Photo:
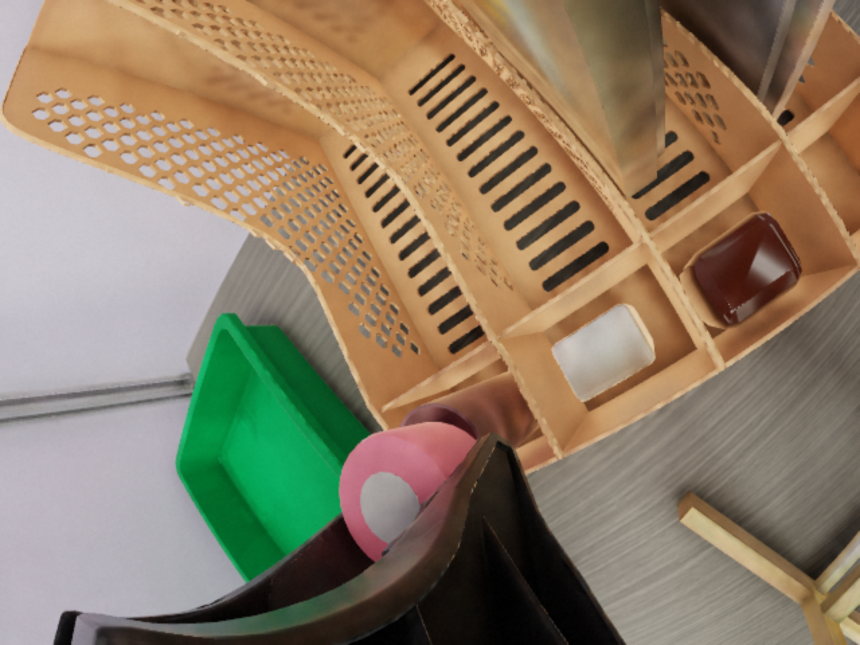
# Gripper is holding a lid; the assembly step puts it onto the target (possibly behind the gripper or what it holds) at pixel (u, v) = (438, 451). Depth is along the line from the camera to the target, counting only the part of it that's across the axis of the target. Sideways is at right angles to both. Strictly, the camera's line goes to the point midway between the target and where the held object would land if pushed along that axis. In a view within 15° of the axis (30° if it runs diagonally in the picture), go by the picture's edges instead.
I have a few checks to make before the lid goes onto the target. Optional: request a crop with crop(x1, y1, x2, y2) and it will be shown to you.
crop(340, 285, 700, 645)
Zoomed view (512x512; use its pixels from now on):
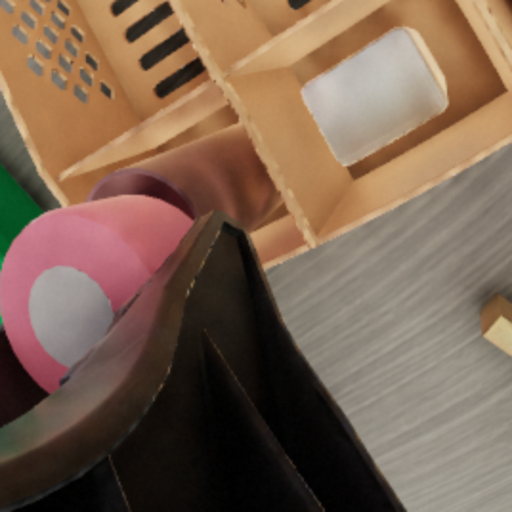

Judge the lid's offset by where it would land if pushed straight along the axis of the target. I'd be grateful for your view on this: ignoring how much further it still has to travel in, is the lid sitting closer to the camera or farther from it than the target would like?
closer

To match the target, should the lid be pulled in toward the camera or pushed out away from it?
Pushed out

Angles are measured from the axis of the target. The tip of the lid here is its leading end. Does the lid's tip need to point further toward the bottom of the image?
No

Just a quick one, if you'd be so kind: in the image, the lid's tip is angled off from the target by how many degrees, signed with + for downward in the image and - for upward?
+7°

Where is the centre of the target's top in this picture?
(139, 237)

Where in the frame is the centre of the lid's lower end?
(139, 289)

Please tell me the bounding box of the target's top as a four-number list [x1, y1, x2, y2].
[80, 168, 206, 302]

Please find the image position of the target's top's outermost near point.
(191, 200)

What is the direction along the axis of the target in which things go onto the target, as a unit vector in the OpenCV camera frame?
[0.50, -0.03, 0.86]

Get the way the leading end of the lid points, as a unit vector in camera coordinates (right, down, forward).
[0.55, 0.08, 0.83]

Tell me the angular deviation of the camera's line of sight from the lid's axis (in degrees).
36

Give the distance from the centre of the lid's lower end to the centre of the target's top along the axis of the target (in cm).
3.28

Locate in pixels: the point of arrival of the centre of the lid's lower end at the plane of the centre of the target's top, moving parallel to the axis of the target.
(197, 245)

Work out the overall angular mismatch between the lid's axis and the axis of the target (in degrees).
7
